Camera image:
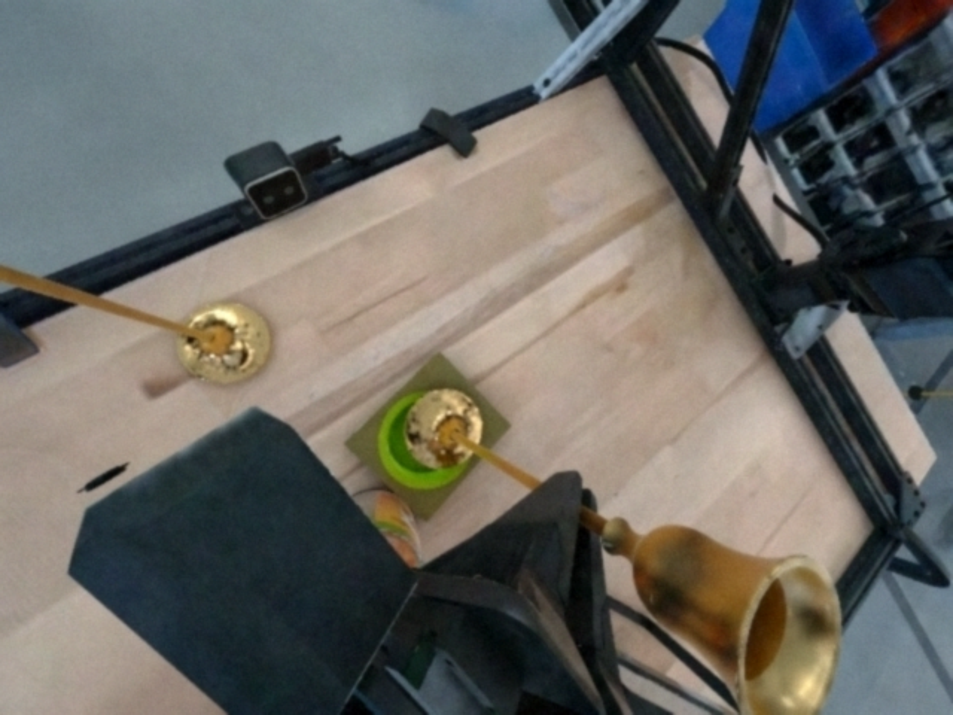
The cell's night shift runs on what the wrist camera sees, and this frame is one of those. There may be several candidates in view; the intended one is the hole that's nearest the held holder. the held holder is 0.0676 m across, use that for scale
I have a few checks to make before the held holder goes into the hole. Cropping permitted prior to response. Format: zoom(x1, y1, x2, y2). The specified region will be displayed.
zoom(290, 280, 670, 660)
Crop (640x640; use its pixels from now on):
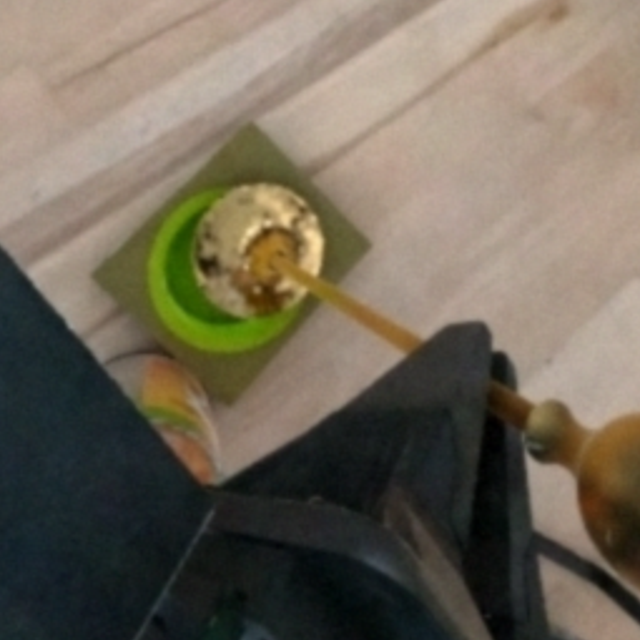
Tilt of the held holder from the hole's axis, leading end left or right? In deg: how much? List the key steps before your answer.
Leading end at (258, 249)
50 mm back along its center line: (290, 269)
If it were straight, that would be at (277, 261)
The difference has a component of 12.5 px right
At about 2.3 px/mm, that's 12.5 / 2.3 = 5.4 mm
Its rear end leans asin(5.4 / 50) = 6° that way, so its leading end points left
Answer: Left, 6°
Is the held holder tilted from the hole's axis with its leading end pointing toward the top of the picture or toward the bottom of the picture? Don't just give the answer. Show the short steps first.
Leading end at (258, 249)
50 mm back along its center line: (290, 269)
If it were straight, that would be at (277, 261)
The difference has a component of 8.1 px toward the bottom of the picture
At about 2.39 px/mm, that's 8.1 / 2.39 = 3.4 mm
Its rear end leans asin(3.4 / 50) = 4° that way, so its leading end points toward the top of the picture
Answer: Up
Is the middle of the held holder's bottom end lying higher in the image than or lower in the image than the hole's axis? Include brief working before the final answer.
Leading end at (258, 249), hole at (232, 268)
Gap along the axis ≈ 4.4 mm
Pushed straight in, it lands at (257, 248)
Its miss has a component of 18.9 px toward the top of the picture
Scale that way ≈ 1.98 px/mm
Offset = 18.9 / 1.98 = 9.5 mm
Answer: Higher
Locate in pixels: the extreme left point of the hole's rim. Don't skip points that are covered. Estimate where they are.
(163, 270)
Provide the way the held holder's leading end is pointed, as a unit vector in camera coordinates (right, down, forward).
[-0.36, 0.03, 0.93]
